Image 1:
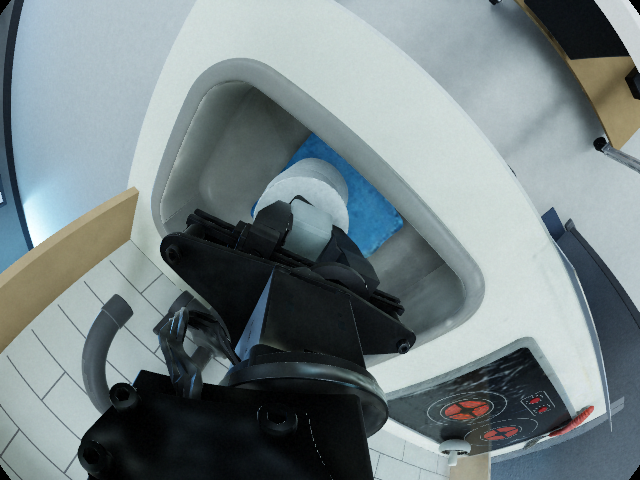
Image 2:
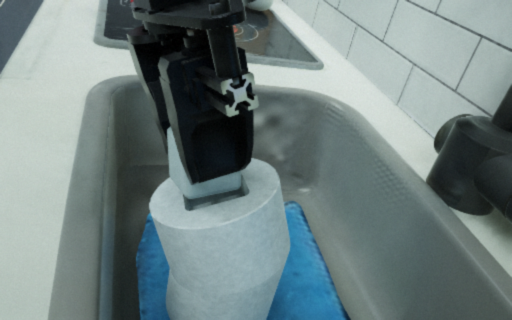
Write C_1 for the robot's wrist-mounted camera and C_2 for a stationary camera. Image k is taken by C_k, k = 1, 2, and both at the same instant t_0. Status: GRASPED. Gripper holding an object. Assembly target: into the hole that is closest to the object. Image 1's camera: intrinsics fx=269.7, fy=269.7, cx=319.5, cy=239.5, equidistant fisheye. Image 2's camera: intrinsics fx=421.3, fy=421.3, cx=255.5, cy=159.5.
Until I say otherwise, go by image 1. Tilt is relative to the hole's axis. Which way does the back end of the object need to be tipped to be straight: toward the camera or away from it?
The back end needs to be tipped toward the camera.
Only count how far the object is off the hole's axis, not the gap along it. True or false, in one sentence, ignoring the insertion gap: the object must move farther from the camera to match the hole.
True, it must move farther from the camera.
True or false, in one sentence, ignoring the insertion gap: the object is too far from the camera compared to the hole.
False, it is not too far from the camera.
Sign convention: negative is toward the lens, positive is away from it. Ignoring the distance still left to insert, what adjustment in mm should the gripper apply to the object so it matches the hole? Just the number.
2.4
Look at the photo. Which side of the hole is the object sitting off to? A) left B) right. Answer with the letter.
B
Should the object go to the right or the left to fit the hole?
It should go to the left.
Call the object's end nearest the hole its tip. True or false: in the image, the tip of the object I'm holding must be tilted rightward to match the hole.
False
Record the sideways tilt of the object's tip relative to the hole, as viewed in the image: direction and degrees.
Right, 6°
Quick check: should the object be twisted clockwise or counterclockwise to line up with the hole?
clockwise
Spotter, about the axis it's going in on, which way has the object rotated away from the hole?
Counterclockwise
